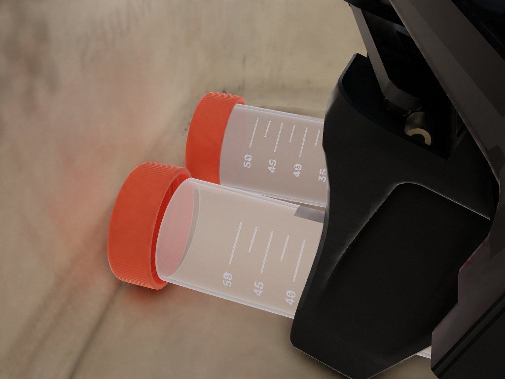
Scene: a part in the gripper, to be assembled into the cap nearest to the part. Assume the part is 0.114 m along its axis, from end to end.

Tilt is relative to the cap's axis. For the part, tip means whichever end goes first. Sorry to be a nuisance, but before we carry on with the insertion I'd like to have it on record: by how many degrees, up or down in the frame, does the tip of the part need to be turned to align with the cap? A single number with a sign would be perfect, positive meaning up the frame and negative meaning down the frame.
-3°

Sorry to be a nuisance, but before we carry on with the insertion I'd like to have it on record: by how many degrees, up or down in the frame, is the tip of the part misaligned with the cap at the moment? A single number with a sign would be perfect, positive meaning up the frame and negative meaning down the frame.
+3°

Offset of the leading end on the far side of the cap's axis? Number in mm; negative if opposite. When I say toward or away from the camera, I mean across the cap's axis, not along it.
0.0

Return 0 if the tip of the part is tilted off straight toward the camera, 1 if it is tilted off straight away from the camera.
1

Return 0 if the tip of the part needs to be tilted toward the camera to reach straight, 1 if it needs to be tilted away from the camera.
0

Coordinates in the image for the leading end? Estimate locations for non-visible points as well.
[179, 229]

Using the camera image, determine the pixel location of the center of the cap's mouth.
[173, 228]

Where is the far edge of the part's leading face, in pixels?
[195, 232]

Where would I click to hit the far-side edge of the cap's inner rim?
[188, 231]

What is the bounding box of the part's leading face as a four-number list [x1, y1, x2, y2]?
[155, 177, 200, 280]

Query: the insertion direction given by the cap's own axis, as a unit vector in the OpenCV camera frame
[-0.96, -0.19, 0.18]

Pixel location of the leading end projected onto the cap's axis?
[179, 229]

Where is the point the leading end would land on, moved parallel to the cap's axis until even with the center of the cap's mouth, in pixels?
[173, 227]

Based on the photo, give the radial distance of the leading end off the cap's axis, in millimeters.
0.2
